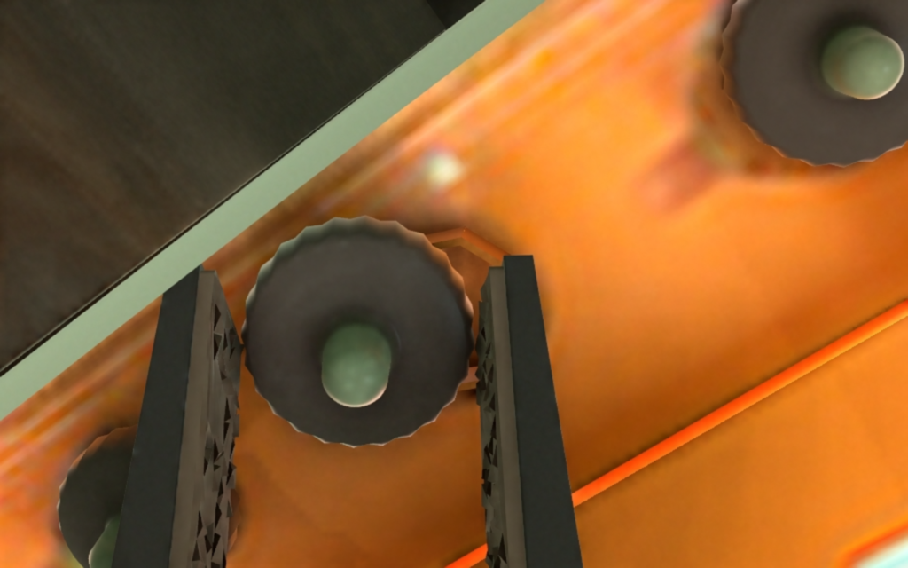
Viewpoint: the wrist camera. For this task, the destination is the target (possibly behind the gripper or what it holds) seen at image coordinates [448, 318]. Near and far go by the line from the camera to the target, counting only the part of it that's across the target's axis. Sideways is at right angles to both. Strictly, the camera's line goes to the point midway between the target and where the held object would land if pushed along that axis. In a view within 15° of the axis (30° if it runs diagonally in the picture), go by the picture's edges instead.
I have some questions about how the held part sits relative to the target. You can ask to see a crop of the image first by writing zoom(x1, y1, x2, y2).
zoom(180, 80, 650, 550)
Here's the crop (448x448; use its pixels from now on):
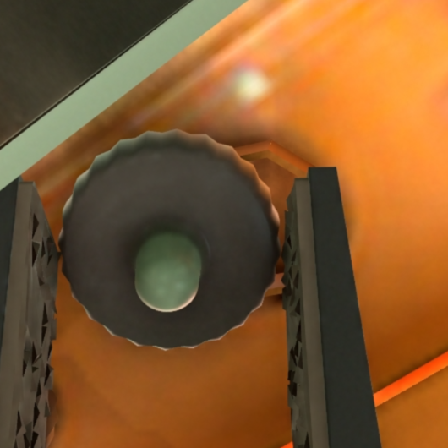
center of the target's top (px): (255, 227)
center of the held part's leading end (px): (172, 232)
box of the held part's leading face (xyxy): [63, 127, 278, 330]
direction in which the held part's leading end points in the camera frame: [-0.06, -0.29, 0.95]
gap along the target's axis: 19.0 mm
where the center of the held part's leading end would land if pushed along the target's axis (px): (191, 194)
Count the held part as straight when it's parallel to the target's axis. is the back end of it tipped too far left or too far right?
right
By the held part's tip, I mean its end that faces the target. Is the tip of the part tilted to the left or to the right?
The tip is tilted to the left.
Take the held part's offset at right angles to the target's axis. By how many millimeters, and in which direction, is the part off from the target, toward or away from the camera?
1.2 mm toward the camera
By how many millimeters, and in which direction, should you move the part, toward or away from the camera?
1.2 mm away from the camera
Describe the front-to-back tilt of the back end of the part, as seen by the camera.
Leaning toward the camera
